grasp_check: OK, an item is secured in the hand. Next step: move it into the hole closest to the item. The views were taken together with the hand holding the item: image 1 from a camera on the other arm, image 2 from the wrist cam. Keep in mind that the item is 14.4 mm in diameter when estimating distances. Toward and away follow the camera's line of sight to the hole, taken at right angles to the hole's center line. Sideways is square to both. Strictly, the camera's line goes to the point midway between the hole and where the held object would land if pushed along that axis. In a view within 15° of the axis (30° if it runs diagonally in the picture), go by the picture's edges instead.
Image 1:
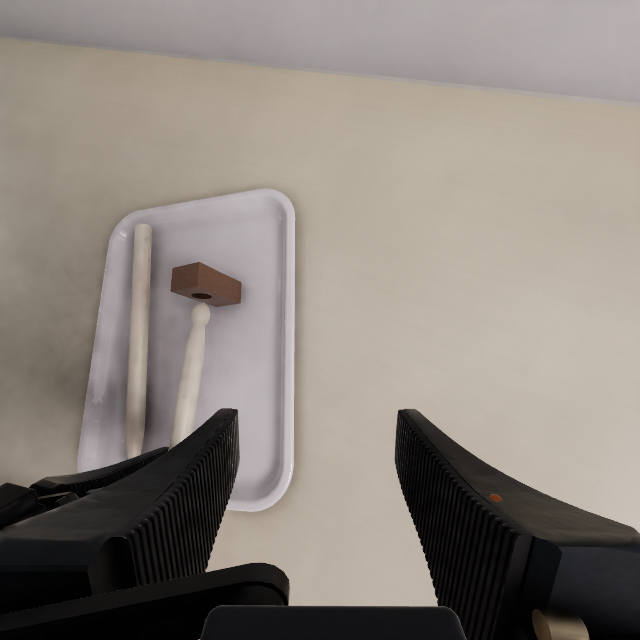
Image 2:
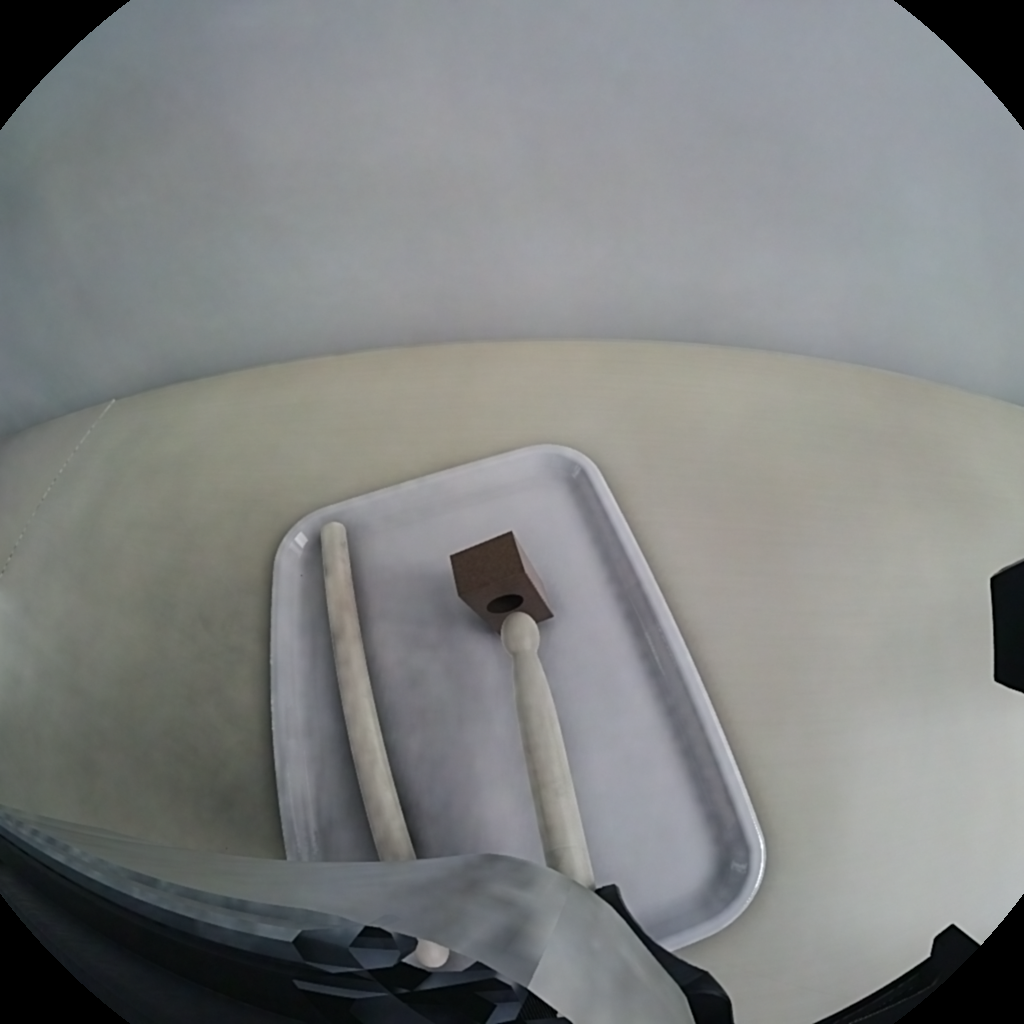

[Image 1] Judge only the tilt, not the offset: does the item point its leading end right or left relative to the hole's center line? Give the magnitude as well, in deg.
Right, 4°

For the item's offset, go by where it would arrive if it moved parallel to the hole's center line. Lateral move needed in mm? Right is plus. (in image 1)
-0.8 mm

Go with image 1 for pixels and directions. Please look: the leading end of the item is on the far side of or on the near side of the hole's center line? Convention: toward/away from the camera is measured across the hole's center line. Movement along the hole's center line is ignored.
Near side

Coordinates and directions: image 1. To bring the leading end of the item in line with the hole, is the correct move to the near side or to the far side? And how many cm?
Far side, 0.42 cm

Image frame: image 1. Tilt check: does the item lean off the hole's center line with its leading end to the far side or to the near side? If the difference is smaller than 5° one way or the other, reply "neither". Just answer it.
neither

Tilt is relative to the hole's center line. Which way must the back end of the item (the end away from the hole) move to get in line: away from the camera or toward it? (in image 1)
Toward it
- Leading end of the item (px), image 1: (202, 302)
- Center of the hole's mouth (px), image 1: (201, 296)
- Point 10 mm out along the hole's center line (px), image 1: (200, 308)
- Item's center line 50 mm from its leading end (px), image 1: (192, 367)
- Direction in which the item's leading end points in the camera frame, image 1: [0.07, -0.97, 0.22]
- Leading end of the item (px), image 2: (515, 613)
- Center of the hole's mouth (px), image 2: (505, 604)
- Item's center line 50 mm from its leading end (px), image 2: (541, 738)
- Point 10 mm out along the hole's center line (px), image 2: (511, 626)
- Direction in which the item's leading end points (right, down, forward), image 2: [-0.17, -0.76, 0.62]
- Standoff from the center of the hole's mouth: 0.66 cm
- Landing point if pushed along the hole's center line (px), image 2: (511, 598)
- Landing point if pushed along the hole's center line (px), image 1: (202, 294)

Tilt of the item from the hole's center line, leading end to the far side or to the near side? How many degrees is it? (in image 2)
Far side, 1°
